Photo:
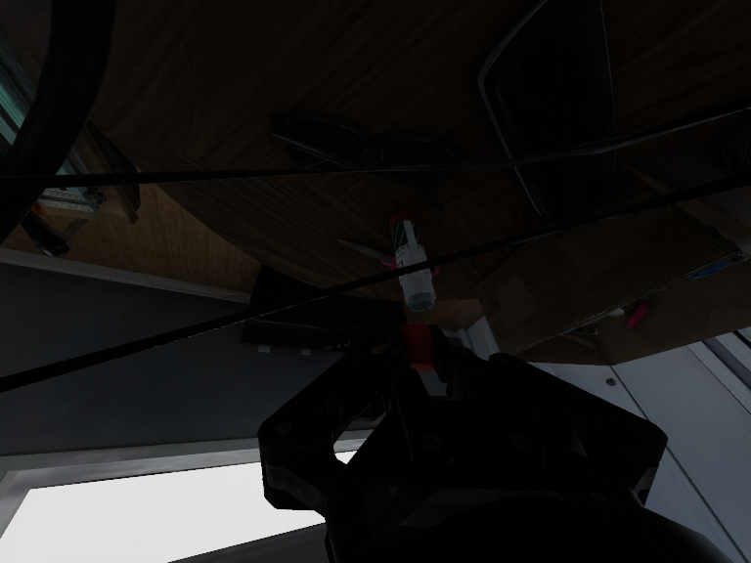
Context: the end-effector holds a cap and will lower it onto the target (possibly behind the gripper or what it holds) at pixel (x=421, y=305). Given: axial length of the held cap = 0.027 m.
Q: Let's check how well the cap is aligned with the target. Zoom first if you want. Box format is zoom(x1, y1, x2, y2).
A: zoom(390, 270, 500, 380)
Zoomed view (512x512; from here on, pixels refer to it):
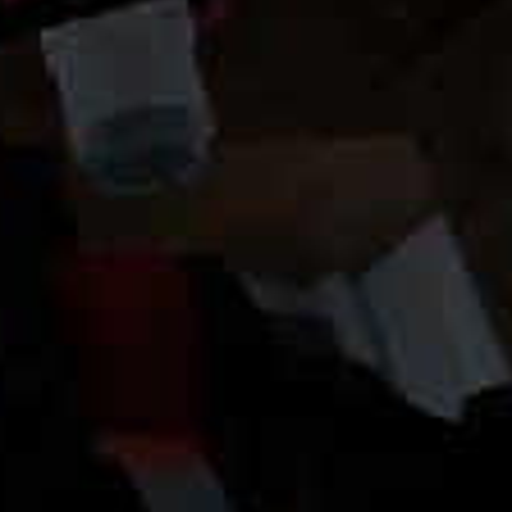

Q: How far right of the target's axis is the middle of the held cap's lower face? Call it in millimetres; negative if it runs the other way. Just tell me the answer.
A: -10.4

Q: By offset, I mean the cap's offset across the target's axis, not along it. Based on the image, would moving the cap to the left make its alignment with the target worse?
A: Yes

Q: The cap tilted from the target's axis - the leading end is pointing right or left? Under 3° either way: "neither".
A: right

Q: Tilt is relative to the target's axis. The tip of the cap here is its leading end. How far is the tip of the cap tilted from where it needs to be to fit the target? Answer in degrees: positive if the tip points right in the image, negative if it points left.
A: +4°
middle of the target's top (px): (147, 166)
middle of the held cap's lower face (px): (105, 284)
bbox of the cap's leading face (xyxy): [20, 247, 190, 317]
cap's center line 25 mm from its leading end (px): (122, 448)
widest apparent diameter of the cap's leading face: 171 px
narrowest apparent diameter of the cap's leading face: 69 px
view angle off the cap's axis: 66°
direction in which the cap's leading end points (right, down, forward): [0.00, -0.81, 0.59]
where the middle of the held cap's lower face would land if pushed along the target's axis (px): (86, 184)
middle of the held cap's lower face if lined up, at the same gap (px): (171, 267)
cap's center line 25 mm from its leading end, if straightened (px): (135, 447)
